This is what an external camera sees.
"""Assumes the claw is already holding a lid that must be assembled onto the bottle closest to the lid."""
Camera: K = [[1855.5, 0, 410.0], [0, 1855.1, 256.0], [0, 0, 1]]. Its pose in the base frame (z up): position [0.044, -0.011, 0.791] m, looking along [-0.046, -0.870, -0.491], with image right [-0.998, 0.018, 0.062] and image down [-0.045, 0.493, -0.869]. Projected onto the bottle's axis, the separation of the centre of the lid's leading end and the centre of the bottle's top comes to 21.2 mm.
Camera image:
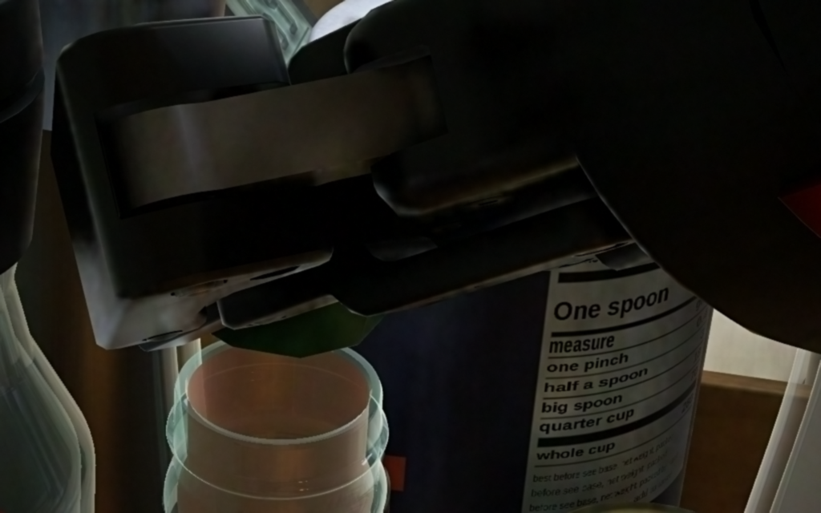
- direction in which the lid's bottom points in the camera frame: [-0.26, 0.74, 0.62]
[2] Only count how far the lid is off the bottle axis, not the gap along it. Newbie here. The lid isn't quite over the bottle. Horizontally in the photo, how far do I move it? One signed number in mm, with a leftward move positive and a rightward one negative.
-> -2.2 mm
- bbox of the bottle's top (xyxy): [174, 329, 383, 445]
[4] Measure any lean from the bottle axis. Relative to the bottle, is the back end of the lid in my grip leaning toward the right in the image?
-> Yes
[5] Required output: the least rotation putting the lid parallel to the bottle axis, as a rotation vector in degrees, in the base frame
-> [11, 12, 0]
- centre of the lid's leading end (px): [269, 268]
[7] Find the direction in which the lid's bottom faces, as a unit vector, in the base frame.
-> [0.20, -0.18, -0.96]
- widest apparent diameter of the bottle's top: 209 px
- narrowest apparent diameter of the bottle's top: 115 px
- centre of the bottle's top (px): [279, 384]
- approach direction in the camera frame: [-0.06, 0.87, 0.49]
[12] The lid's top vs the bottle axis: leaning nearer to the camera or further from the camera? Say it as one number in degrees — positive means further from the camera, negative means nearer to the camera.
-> -11
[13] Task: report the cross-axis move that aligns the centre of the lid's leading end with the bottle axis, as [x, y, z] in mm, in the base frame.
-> [-2.3, 2.0, 0.0]
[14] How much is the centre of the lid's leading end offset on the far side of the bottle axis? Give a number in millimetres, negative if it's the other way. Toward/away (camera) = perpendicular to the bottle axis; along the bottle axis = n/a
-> 2.1
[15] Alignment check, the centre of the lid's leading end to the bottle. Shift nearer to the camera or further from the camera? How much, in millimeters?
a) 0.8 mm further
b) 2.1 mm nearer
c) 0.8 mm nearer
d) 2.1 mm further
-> b
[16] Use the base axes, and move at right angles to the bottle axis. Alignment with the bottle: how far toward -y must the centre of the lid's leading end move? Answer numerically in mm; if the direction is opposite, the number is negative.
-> -2.0
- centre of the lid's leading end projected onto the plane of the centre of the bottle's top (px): [266, 377]
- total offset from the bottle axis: 3.0 mm
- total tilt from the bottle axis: 16°
